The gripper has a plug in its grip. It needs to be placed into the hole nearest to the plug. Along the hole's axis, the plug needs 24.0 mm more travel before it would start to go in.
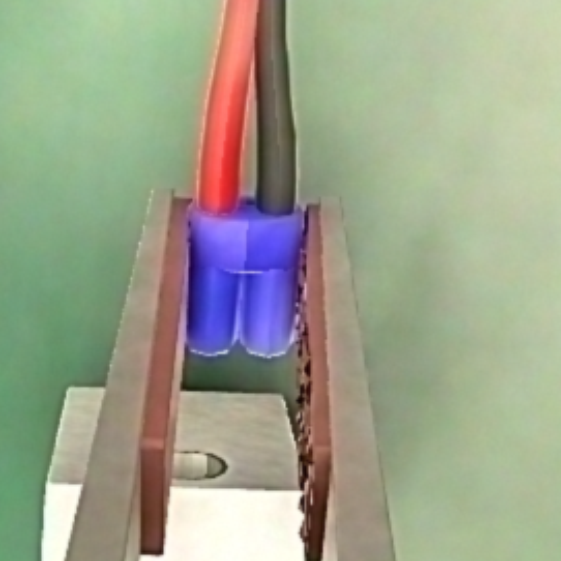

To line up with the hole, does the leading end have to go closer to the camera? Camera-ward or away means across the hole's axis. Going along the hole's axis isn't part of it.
no
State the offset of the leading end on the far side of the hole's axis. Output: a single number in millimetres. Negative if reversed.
-8.7
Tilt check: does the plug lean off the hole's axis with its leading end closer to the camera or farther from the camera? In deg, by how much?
farther, 16 degrees
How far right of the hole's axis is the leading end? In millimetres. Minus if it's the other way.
10.8
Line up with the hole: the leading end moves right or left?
left
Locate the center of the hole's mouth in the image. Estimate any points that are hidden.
(164, 464)
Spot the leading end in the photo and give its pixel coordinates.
(237, 342)
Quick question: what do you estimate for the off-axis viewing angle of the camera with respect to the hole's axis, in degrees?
68 degrees
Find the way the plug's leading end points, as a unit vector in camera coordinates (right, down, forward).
[-0.06, 0.95, 0.29]
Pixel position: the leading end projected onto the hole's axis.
(172, 322)
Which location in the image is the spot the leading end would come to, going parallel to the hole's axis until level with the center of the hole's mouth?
(228, 489)
